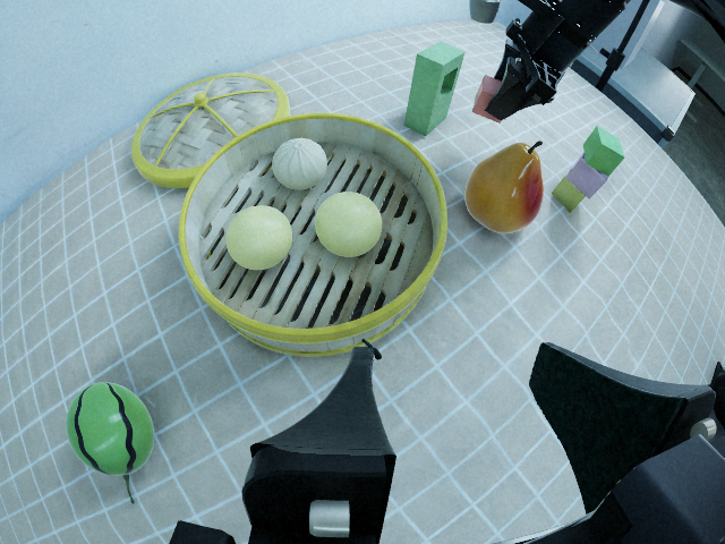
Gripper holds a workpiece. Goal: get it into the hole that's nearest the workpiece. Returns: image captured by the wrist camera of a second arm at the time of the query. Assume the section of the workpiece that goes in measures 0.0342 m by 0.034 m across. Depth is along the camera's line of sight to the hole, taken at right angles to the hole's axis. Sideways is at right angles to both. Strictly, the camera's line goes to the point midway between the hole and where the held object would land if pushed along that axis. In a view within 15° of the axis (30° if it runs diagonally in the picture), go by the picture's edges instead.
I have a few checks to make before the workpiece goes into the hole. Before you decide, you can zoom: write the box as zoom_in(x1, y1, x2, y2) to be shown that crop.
zoom_in(410, 30, 530, 150)
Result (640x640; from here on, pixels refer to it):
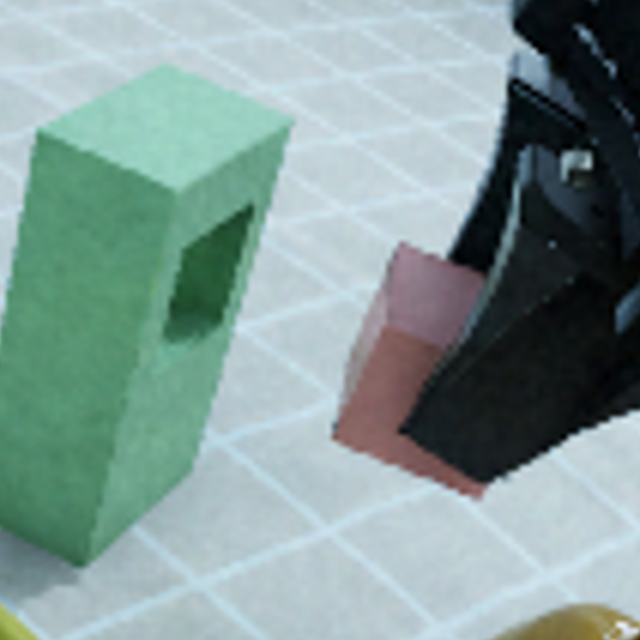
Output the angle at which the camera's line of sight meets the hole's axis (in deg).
73
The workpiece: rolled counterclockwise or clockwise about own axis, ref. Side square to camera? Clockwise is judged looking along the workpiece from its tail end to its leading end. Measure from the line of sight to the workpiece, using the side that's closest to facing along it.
counterclockwise
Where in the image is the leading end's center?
(364, 339)
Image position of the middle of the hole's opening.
(204, 288)
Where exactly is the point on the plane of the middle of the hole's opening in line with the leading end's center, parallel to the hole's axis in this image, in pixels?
(207, 260)
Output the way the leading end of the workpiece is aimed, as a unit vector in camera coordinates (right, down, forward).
[-0.94, -0.34, 0.04]
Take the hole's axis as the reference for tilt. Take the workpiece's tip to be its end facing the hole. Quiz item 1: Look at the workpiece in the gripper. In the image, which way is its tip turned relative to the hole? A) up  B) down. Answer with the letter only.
B
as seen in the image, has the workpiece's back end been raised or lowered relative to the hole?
it's been raised.
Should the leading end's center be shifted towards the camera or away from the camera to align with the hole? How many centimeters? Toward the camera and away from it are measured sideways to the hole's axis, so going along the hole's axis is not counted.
Hard to tell from this view: somewhere between 0.90 cm towards and 0.90 cm away. A closer look or another angle would help.
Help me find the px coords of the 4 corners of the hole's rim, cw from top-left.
(184, 247), (257, 198), (221, 325), (149, 382)
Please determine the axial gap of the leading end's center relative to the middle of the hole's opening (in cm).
3.77
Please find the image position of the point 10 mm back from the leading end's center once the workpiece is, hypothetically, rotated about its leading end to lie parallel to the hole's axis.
(406, 361)
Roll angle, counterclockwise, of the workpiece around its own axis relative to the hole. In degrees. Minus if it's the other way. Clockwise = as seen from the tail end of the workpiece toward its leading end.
4
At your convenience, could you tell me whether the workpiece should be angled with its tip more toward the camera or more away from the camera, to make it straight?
Away
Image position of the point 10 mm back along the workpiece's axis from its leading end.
(408, 357)
